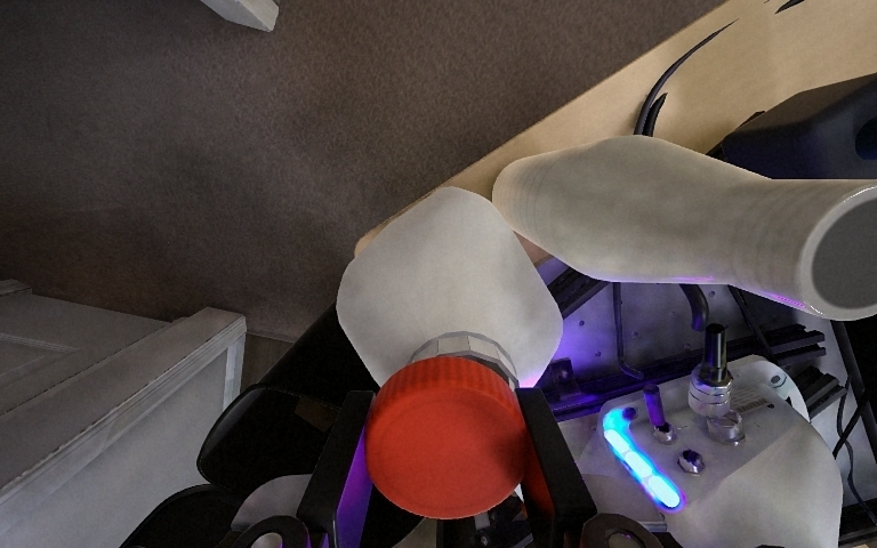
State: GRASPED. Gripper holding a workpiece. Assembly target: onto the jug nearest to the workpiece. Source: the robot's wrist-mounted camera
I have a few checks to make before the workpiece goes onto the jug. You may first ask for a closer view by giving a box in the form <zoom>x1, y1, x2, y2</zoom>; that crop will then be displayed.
<zoom>300, 300, 540, 540</zoom>
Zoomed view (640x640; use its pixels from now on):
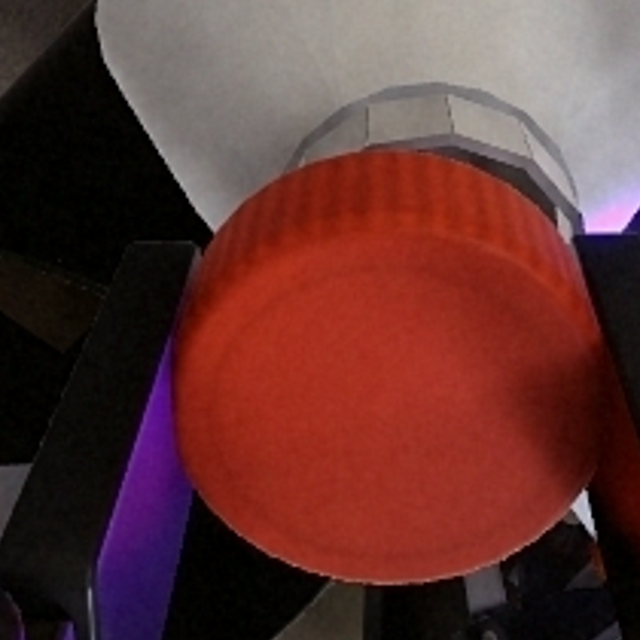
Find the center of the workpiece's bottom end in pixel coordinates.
(387, 318)
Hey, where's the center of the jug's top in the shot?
(434, 277)
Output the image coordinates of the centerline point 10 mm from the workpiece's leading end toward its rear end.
(388, 394)
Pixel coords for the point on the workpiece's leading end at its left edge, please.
(192, 331)
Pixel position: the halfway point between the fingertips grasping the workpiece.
(386, 314)
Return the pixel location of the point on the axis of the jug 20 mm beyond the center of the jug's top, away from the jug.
(453, 425)
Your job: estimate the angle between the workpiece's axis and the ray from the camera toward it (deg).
39.1
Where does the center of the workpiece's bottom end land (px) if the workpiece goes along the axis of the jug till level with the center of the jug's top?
(385, 282)
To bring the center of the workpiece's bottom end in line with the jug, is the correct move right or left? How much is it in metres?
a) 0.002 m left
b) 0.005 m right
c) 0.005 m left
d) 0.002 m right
b
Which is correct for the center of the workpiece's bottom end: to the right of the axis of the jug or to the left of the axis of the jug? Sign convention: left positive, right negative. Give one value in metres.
0.005
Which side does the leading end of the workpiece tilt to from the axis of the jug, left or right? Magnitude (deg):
1.5° right
